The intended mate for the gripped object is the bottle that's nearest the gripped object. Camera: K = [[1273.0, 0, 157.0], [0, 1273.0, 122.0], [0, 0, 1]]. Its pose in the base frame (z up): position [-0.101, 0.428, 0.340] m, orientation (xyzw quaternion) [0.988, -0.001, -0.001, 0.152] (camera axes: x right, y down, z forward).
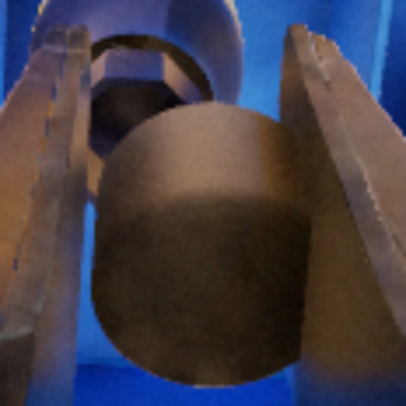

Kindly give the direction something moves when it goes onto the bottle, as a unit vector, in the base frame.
[0.00, 0.00, -1.00]
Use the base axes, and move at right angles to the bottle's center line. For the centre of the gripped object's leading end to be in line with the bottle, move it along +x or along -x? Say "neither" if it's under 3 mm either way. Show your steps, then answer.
Move right ≈ -10.0 mm, along [1.00, 0.02, 0.00]
Move farther from the camera ≈ 1.2 mm, along [0.02, -1.00, 0.00]
x: -10.0 × 1.0 + 1.2 × 0.02 = -10.0 mm
Answer: -x
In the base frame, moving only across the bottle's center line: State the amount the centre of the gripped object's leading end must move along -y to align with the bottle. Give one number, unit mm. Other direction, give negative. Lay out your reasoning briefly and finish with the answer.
Move right ≈ -10.0 mm, along [1.00, 0.02, 0.00]
Move farther from the camera ≈ 1.2 mm, along [0.02, -1.00, 0.00]
y: -10.0 × 0.02 + 1.2 × -1.0 = -1.4 mm
Answer: +1.4
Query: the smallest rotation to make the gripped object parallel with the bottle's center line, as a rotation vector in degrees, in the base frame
[-13, 0, 0]
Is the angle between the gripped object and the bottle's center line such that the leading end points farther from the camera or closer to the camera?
closer
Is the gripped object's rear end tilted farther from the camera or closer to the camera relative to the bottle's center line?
farther
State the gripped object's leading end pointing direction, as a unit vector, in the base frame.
[0.00, 0.22, -0.98]
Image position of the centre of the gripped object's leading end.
(209, 199)
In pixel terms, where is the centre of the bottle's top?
(130, 147)
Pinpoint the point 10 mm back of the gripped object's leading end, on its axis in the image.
(212, 248)
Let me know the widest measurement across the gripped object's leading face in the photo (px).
225
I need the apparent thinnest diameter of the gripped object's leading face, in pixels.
187
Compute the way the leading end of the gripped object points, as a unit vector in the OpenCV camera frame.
[0.00, -0.50, 0.86]
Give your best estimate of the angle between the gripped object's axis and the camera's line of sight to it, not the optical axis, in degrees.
34
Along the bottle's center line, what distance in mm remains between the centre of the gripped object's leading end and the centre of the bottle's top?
23.7 mm
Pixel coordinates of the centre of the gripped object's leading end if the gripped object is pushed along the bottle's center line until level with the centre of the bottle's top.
(202, 137)
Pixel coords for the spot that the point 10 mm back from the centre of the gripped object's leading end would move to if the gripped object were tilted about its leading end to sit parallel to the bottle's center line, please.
(212, 231)
